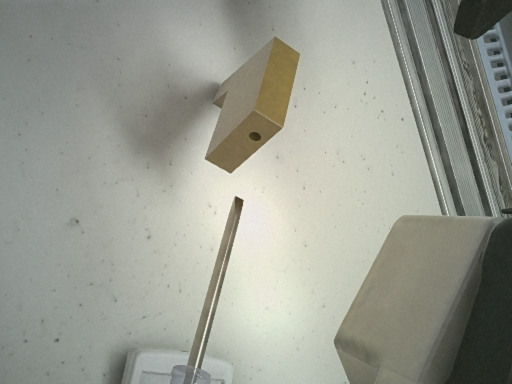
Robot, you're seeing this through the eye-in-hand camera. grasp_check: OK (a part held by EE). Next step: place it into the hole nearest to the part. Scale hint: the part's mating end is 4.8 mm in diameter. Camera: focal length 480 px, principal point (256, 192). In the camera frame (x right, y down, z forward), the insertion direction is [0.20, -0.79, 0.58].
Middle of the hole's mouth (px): (255, 136)
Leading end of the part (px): (239, 198)
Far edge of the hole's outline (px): (253, 140)
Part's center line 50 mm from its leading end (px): (208, 311)
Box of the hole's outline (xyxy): [248, 131, 261, 140]
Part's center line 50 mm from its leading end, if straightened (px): (208, 311)
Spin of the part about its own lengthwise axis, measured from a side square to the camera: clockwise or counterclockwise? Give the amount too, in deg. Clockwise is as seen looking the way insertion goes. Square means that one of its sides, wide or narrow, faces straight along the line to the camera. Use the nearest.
Can't tell exactly from this view: somewhere between 39 degrees clockwise and 7 degrees clockwise. I'd look again from closer, or from another side.
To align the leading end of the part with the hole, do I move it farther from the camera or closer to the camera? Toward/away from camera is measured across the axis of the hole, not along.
Closer
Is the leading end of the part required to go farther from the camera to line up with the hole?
No
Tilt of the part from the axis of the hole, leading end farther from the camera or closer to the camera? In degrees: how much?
0 degrees
